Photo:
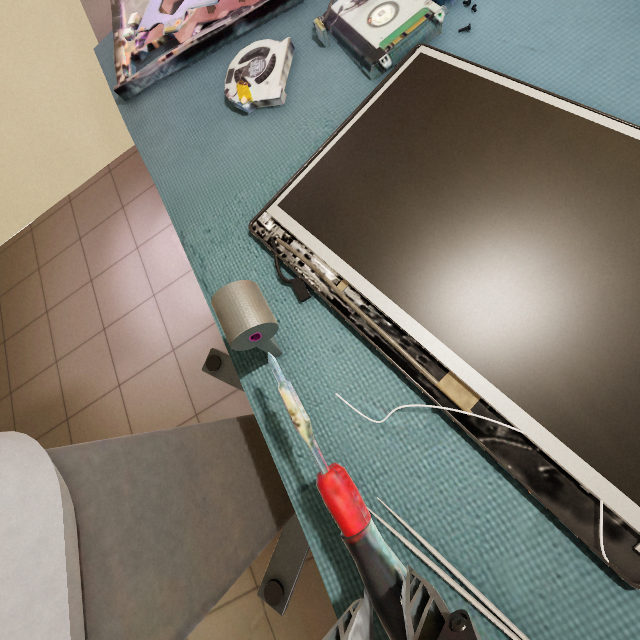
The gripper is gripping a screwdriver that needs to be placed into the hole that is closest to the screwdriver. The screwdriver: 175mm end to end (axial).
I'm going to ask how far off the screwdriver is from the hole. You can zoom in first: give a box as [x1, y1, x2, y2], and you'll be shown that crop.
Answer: [220, 290, 320, 390]
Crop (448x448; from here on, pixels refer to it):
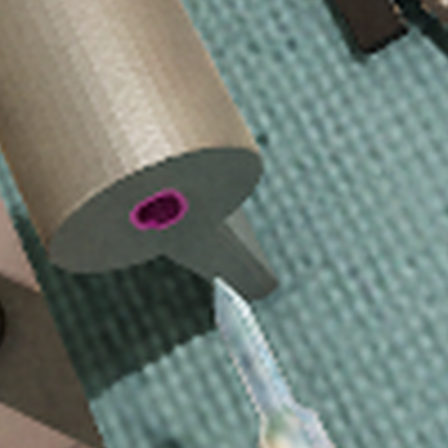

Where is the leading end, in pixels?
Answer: (214, 280)

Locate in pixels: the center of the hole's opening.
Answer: (160, 211)

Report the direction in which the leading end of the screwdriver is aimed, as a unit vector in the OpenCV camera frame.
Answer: [-0.53, -0.82, 0.22]

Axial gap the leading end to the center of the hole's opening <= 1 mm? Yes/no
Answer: no

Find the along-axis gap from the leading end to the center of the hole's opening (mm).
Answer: 11 mm

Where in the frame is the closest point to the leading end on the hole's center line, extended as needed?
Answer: (193, 280)

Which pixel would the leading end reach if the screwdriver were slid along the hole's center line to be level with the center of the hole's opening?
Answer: (181, 213)

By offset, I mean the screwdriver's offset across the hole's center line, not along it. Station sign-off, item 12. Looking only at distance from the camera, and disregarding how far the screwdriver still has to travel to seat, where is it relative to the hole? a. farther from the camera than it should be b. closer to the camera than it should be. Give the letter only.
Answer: a

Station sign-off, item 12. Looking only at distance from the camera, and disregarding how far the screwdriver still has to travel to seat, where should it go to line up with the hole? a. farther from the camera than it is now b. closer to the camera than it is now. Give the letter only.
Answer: b

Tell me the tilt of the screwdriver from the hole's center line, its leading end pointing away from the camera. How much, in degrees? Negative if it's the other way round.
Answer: -6

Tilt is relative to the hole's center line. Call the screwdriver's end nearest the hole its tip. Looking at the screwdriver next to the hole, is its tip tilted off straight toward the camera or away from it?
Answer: Its tip is tilted off toward the camera.

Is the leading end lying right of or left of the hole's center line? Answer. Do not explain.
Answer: right

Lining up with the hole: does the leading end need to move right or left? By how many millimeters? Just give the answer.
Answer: left, 2 mm
